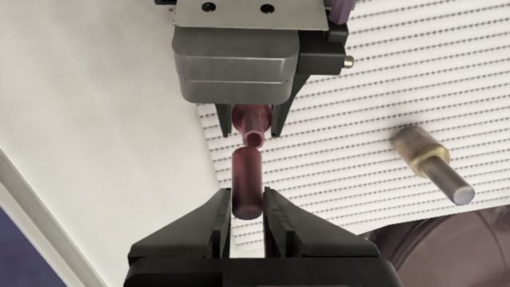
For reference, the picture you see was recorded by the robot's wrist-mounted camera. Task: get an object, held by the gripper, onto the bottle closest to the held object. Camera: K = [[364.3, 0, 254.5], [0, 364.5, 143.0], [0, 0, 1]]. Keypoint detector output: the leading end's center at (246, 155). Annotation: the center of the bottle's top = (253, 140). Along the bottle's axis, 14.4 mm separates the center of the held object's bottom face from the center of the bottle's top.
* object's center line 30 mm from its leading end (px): (247, 206)
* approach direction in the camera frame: [-0.04, -0.43, 0.90]
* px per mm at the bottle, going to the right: 1.8
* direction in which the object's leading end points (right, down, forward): [-0.02, -0.78, 0.63]
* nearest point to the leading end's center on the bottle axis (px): (254, 151)
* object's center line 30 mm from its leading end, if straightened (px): (247, 186)
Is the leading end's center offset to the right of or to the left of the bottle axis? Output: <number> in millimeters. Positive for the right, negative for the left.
-4
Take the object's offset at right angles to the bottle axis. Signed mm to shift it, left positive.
-4 mm
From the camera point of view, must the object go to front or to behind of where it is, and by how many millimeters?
To front, 2 mm
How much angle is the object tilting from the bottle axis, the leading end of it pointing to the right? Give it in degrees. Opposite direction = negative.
2
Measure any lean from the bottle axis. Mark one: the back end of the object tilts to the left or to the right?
left
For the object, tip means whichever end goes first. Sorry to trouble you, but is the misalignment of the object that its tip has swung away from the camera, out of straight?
No
